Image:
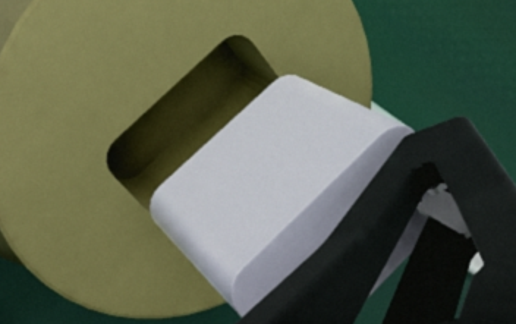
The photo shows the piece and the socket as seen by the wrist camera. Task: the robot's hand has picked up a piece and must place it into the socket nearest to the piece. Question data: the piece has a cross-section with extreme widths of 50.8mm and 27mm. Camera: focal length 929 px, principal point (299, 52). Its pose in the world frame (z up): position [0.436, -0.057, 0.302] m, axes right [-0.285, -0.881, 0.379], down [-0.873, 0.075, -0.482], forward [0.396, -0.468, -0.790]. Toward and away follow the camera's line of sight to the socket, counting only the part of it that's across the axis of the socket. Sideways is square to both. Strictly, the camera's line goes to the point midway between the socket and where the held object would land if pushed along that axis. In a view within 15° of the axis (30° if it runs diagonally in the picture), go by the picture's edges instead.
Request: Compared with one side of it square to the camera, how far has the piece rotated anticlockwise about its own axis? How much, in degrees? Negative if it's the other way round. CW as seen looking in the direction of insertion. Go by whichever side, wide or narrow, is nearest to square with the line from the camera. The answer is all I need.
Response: -13
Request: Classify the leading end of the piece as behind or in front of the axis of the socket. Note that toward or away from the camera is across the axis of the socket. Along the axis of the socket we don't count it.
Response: Behind
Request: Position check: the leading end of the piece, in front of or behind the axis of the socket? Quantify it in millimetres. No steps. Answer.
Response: Behind, 3 mm
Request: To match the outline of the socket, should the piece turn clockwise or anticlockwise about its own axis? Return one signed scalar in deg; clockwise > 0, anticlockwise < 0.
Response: -1
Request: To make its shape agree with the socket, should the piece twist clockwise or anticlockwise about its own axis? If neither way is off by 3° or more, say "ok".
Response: ok
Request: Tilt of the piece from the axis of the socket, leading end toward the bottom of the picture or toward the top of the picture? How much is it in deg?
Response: 0°
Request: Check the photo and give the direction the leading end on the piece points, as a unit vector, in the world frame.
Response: [0.63, -0.03, -0.77]
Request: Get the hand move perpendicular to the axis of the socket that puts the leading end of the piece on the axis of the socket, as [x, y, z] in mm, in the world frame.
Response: [2.4, 1.0, 2.3]
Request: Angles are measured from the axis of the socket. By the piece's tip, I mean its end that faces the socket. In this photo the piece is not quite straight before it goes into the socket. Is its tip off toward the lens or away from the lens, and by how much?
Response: Away from the lens, 5°
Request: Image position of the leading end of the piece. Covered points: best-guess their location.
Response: (248, 169)
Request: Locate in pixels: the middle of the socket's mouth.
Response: (199, 124)
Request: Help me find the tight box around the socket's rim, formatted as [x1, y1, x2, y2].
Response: [96, 24, 291, 223]
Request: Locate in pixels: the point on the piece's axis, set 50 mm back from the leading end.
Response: (346, 241)
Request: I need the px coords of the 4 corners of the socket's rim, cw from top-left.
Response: (96, 157), (239, 24), (291, 95), (158, 223)
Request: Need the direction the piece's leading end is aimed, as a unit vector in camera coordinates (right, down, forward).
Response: [-0.45, -0.18, 0.88]
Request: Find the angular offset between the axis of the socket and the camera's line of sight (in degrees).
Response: 31°
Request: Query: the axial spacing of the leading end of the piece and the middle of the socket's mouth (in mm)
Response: 28 mm
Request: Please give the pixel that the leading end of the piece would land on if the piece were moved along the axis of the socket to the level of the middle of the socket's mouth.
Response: (202, 135)
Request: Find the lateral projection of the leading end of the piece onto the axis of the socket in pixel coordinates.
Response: (245, 157)
